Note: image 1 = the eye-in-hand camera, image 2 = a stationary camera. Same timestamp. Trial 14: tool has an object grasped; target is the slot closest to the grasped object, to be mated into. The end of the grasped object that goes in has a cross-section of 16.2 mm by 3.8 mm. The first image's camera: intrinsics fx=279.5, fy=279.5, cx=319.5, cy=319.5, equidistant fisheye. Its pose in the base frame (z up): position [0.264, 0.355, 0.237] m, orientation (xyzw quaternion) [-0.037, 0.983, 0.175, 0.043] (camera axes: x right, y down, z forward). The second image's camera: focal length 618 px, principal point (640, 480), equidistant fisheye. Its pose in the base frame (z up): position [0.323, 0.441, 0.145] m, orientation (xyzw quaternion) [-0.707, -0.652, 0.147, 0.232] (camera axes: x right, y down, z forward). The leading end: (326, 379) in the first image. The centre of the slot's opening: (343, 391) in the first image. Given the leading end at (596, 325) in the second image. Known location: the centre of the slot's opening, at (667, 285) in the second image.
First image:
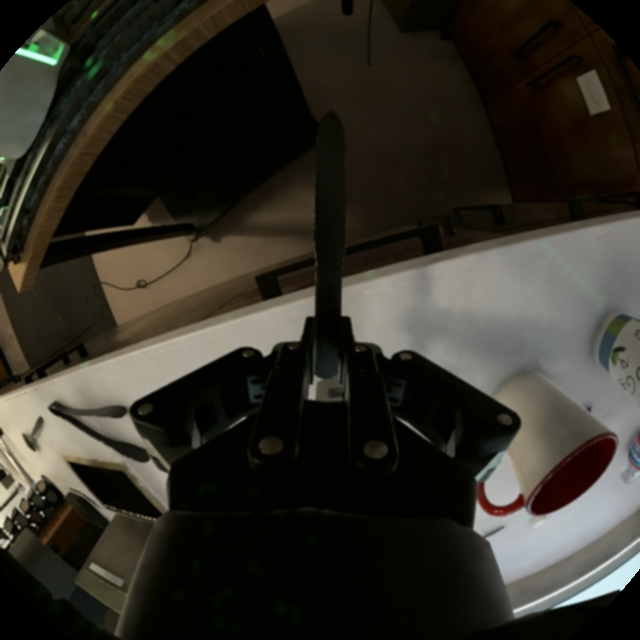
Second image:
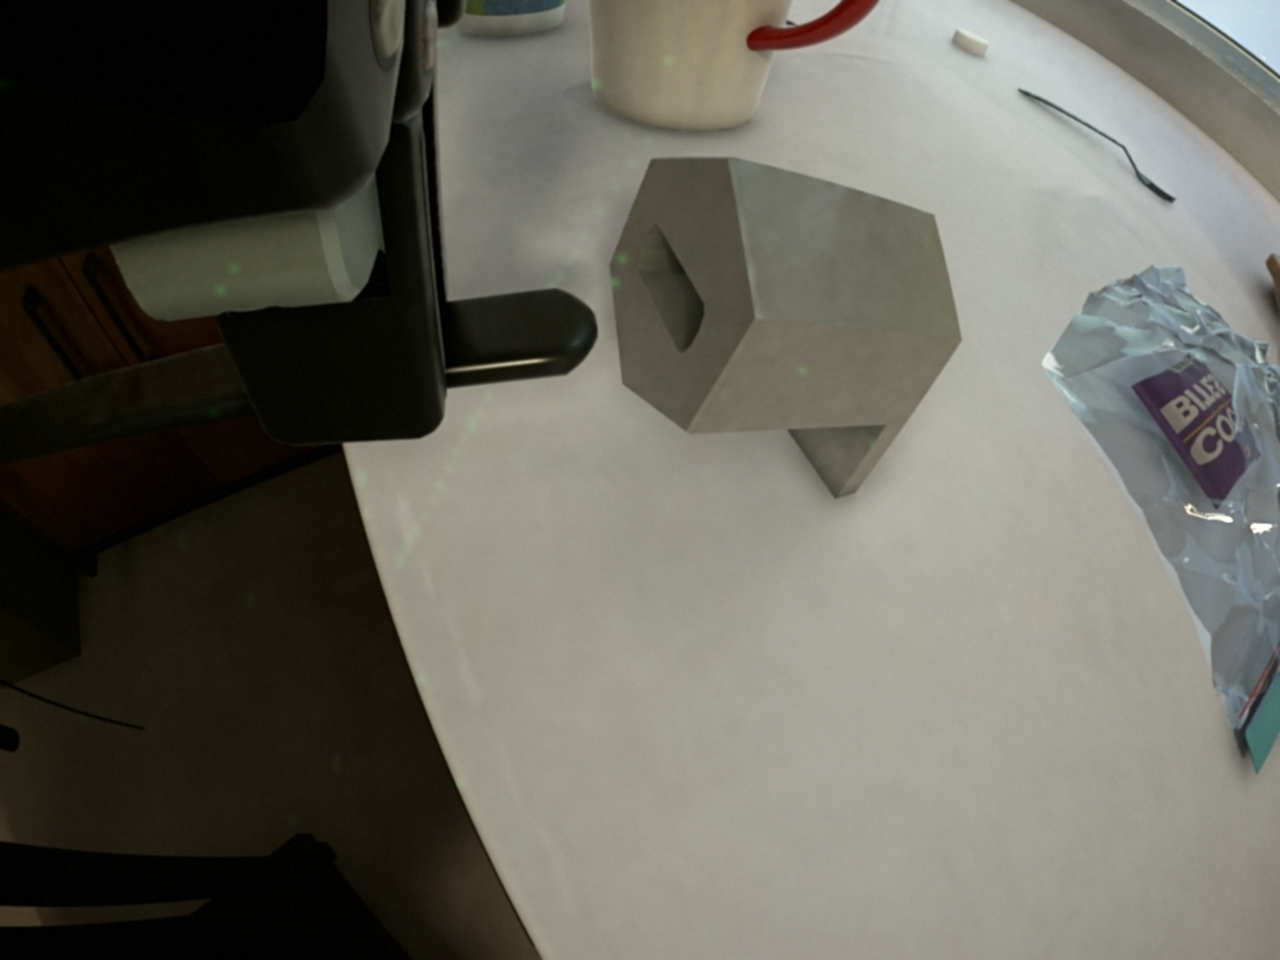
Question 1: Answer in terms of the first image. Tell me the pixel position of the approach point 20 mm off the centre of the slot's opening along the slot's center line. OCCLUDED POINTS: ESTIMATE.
(339, 369)
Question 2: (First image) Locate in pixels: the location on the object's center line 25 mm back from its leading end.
(327, 340)
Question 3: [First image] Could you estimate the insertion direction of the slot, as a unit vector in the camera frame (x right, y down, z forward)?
[0.17, 0.82, 0.55]
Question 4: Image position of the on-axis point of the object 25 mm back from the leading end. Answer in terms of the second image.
(395, 348)
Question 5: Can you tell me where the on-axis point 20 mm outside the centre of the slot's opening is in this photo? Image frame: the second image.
(529, 278)
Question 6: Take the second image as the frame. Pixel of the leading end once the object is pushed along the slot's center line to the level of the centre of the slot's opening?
(691, 328)
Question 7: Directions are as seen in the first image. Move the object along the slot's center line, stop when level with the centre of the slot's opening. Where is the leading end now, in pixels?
(329, 393)
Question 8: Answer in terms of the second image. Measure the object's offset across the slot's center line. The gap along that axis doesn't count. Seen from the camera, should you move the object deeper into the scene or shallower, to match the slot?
Deeper
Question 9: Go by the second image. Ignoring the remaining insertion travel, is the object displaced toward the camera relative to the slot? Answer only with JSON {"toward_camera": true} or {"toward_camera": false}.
{"toward_camera": true}
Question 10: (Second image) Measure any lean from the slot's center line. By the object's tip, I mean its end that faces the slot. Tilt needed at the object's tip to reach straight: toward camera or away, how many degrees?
Away, 19°
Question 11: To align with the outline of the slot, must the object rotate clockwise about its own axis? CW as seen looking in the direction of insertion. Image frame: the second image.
Yes
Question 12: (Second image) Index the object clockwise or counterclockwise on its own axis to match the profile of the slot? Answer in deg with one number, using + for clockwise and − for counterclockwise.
+11
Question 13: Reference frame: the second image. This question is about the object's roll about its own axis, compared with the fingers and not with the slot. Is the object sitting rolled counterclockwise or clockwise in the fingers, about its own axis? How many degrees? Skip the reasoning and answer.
9° counterclockwise
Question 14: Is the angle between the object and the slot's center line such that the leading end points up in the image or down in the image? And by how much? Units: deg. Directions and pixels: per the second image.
7° up
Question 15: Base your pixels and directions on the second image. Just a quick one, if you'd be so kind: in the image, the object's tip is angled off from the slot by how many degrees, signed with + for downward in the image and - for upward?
-7°
